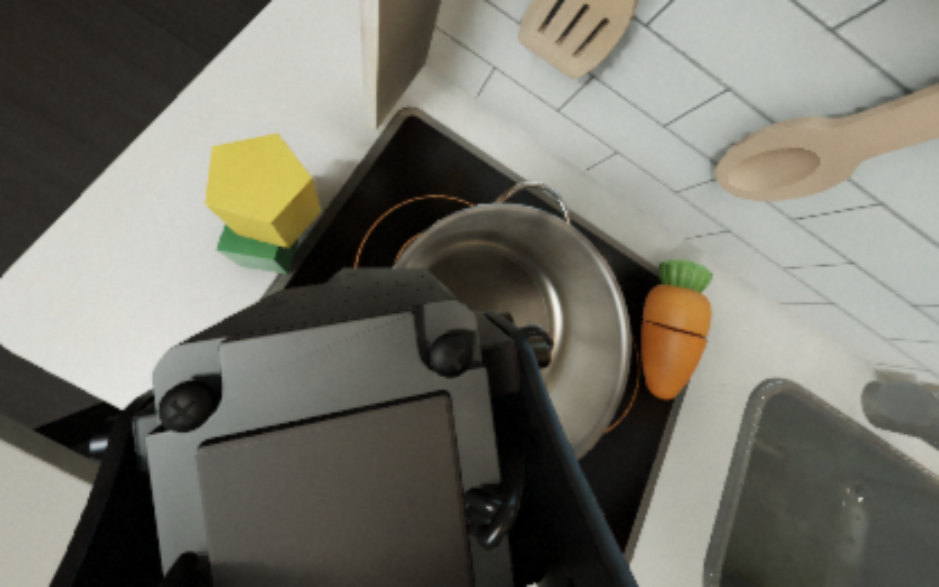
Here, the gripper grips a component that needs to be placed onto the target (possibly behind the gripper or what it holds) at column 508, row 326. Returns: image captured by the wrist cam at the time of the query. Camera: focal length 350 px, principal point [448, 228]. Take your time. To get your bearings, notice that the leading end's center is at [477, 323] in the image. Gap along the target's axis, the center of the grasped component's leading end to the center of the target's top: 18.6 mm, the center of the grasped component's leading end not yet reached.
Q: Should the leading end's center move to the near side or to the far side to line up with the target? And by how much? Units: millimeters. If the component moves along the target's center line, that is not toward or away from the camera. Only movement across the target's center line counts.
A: Far side, 27 mm
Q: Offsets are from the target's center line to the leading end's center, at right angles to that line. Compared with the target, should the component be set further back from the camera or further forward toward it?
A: Further back
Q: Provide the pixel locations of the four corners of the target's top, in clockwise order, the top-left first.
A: [410, 111], [705, 307], [620, 567], [237, 351]
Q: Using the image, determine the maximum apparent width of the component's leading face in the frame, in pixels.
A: 176 px
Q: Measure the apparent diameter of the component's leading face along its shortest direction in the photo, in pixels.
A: 164 px
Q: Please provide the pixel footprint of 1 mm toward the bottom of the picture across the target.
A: 1.6
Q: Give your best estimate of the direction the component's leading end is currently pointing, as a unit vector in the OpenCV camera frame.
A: [-0.20, 0.15, 0.97]
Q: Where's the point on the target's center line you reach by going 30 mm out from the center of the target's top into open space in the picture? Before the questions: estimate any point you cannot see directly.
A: [529, 330]
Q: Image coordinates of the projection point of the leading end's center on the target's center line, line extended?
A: [520, 328]
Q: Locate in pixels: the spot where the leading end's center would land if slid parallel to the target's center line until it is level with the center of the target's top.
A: [469, 321]
